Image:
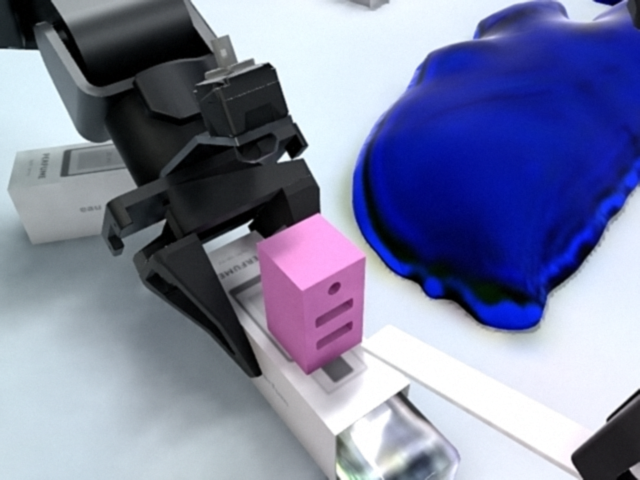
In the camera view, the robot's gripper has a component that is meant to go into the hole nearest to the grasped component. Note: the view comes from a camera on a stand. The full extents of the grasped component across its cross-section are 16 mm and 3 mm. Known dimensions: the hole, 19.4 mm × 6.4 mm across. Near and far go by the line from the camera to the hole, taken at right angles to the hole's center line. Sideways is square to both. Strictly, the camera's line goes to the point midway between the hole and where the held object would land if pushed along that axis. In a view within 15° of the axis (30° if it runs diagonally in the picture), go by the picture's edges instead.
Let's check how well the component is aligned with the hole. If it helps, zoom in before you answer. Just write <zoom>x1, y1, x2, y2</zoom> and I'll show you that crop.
<zoom>310, 260, 530, 480</zoom>
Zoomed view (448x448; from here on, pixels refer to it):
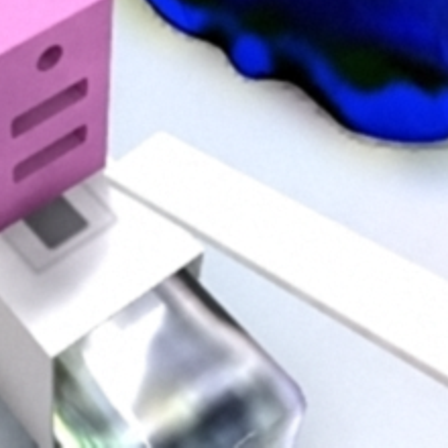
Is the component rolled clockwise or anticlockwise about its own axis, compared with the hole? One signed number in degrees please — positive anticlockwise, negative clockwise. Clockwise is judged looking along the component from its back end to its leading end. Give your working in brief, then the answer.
Across its leading end, its midline runs from [102, 178] to [162, 135]
Matched to the hole, that would run from [102, 178] to [162, 135]
So it's rolled about 0°
So: 0
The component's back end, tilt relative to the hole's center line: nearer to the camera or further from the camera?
nearer
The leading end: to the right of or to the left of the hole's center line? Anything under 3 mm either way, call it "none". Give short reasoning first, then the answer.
Leading end at [132, 156], hole at [50, 107]
Gap along the axis ≈ 19.9 mm
Pushed straight in, it lands at [70, 93]
Its miss has a component of 23.9 px to the right
Scale that way ≈ 4.95 px/mm
Offset = 23.9 / 4.95 = 4.8 mm
So: right
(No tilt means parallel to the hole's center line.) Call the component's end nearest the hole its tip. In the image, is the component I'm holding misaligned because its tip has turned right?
No
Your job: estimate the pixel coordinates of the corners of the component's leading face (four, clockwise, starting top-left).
[101, 172], [161, 129], [163, 141], [103, 184]
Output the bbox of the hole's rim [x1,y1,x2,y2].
[10, 75, 88, 140]
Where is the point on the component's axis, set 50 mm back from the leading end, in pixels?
[340, 272]
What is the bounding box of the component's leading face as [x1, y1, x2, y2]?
[101, 129, 163, 184]
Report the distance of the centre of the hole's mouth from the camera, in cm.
25.3 cm
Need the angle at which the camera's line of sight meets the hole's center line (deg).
59°
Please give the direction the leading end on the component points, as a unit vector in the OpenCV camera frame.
[-0.61, -0.26, 0.75]
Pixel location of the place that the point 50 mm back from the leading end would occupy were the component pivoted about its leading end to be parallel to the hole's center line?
[321, 345]
